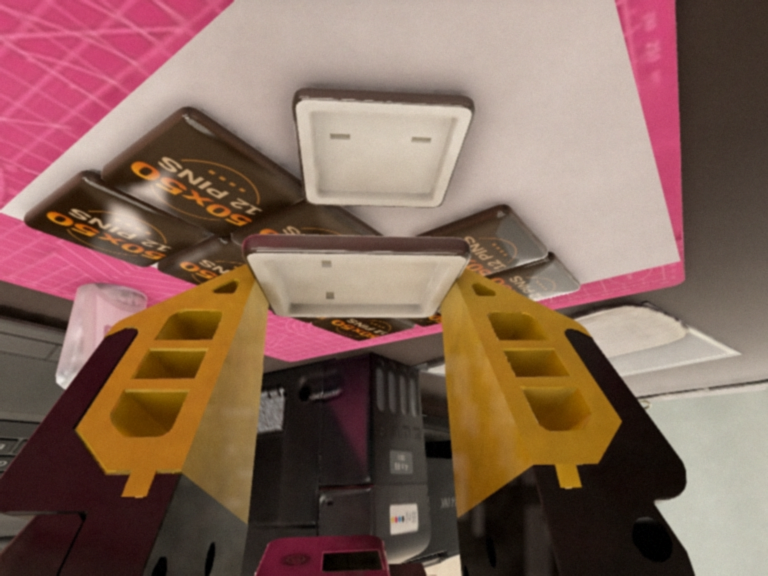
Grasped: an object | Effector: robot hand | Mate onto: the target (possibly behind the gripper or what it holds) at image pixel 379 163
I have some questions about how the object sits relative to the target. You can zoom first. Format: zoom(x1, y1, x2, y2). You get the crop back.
zoom(110, 30, 530, 450)
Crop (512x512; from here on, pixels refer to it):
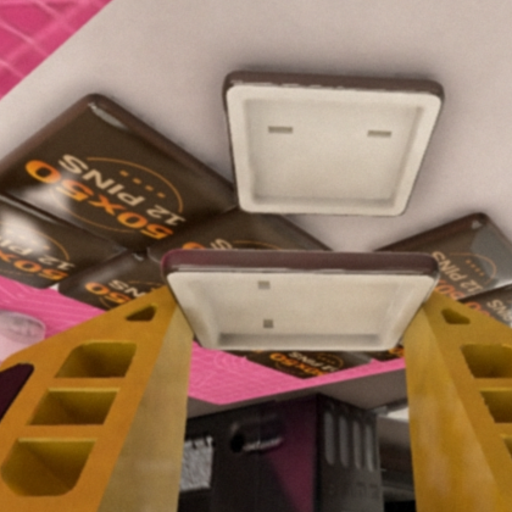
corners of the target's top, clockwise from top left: [218, 80], [452, 92], [405, 219], [236, 214]
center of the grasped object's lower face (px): [300, 292]
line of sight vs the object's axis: 68°
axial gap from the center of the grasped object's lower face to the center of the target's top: 40.0 mm
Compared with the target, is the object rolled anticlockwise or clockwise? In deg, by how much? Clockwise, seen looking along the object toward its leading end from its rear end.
1° anticlockwise
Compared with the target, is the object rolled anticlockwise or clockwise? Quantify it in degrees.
1° anticlockwise
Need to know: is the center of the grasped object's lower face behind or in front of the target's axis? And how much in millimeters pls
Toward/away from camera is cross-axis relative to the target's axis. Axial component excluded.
6.0 mm in front
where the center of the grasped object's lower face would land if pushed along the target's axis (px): [300, 146]
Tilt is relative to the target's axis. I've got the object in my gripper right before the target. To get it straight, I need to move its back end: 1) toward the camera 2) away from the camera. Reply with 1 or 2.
1
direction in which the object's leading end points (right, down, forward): [-0.02, -0.94, 0.34]
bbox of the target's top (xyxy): [218, 80, 452, 219]
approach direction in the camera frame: [-0.02, -0.92, 0.39]
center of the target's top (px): [328, 162]
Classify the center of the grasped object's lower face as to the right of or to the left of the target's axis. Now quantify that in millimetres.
6.9 mm left
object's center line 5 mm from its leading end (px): [300, 313]
